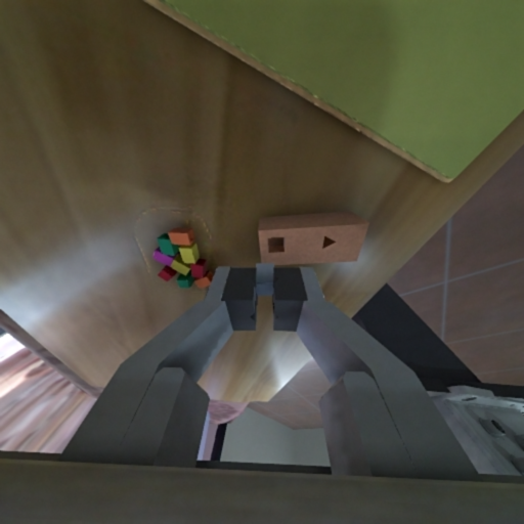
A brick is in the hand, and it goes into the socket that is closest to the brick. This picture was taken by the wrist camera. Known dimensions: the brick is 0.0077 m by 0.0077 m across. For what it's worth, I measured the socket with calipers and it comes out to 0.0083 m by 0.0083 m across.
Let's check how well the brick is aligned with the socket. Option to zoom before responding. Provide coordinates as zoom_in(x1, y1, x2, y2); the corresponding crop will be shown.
zoom_in(220, 200, 330, 310)
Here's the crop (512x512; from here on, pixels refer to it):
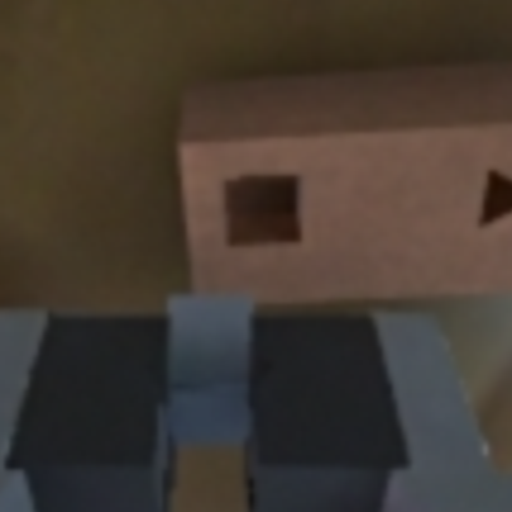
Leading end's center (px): (211, 325)
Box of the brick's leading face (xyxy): [168, 294, 252, 355]
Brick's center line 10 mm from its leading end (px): (210, 405)
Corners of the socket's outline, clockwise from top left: (221, 178), (301, 173), (301, 242), (226, 246)
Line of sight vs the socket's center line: 28°
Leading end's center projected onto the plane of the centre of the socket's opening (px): (212, 246)
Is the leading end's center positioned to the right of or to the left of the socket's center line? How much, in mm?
5.6 mm left
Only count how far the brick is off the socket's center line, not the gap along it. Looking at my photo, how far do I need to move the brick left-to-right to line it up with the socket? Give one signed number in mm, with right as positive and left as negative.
+5.6 mm
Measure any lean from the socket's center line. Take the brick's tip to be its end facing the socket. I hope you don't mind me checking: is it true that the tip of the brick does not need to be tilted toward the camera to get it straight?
Yes
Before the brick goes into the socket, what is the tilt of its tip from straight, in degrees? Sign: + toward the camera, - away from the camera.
+5°
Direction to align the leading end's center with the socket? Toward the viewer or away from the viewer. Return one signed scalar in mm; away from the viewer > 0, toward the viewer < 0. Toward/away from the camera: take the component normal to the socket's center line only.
-4.1
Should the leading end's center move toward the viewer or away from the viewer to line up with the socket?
Toward
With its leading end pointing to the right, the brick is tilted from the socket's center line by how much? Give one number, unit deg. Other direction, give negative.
0
